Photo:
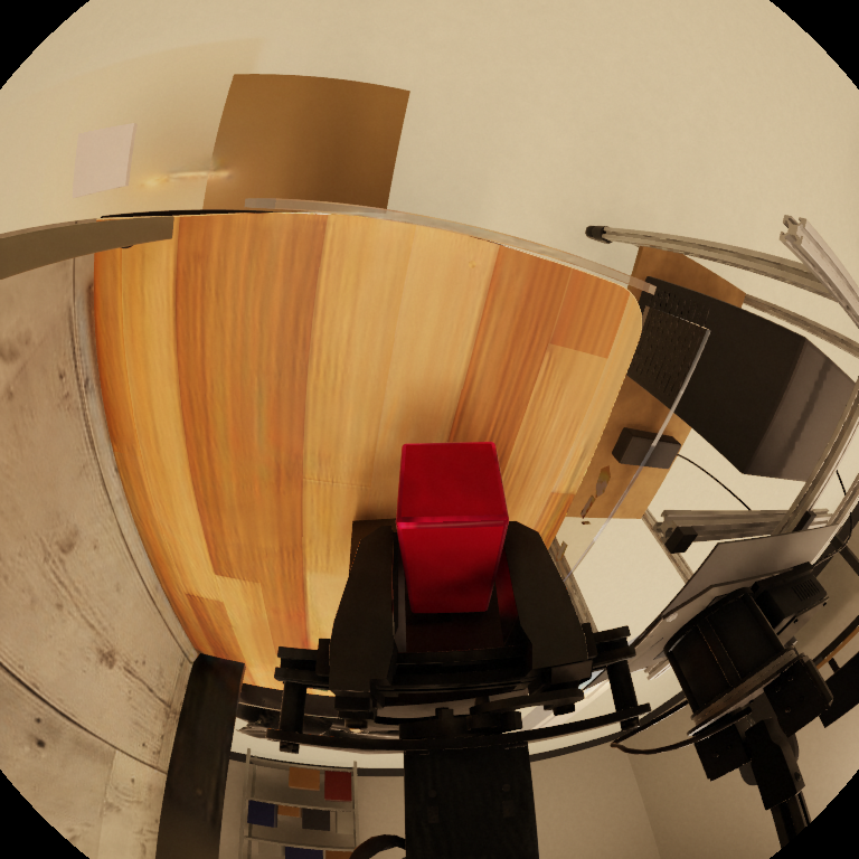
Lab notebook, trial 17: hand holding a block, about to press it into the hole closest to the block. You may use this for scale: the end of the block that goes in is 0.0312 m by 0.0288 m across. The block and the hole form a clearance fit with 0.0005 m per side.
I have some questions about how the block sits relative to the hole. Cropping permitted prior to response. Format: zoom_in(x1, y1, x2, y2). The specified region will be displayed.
zoom_in(290, 380, 580, 670)
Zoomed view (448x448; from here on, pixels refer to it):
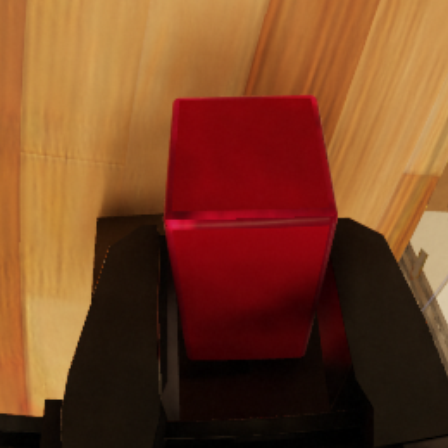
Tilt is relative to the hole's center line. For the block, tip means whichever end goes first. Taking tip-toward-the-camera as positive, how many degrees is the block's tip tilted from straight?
-10 degrees
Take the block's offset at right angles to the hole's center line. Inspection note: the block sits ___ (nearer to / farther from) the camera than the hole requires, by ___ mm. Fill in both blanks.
Farther from, 2.2 mm
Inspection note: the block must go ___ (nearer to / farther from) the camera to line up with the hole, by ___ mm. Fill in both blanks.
Nearer to, 2.2 mm
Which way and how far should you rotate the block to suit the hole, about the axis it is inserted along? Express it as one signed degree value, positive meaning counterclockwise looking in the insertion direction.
+6°
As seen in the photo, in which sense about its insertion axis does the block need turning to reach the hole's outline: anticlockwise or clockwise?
anticlockwise
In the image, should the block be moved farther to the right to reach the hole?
No
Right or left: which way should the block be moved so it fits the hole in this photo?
left
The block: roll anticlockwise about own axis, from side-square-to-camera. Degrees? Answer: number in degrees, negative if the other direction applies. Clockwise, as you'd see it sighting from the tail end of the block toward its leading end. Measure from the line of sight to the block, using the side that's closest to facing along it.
3
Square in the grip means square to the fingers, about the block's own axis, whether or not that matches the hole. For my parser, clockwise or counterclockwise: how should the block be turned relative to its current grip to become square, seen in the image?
counterclockwise
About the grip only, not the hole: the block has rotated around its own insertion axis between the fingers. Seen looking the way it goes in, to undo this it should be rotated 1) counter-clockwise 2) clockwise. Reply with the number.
1
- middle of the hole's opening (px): (189, 326)
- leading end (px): (244, 307)
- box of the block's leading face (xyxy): [187, 255, 305, 362]
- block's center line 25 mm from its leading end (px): (246, 256)
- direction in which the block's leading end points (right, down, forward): [0.03, 0.76, 0.65]
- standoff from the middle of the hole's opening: 5.1 mm
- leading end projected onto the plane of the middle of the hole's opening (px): (244, 318)
